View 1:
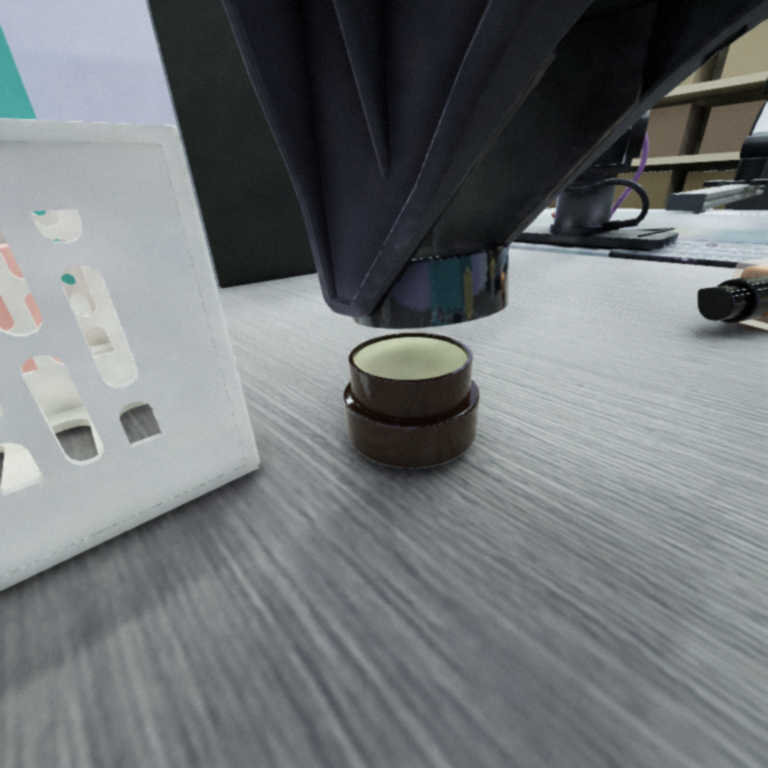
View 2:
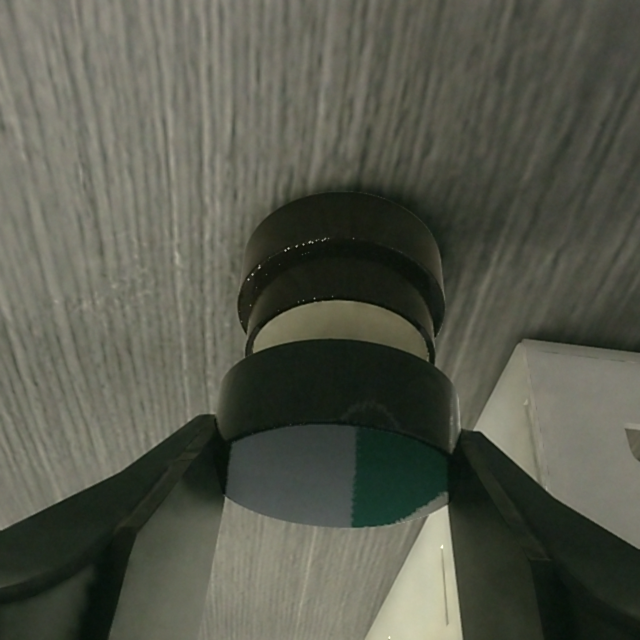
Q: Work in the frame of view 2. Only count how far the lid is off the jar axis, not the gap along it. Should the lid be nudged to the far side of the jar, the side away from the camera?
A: Yes
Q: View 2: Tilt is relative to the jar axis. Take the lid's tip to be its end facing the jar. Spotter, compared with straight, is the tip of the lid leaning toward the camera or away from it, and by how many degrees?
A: Toward the camera, 7°
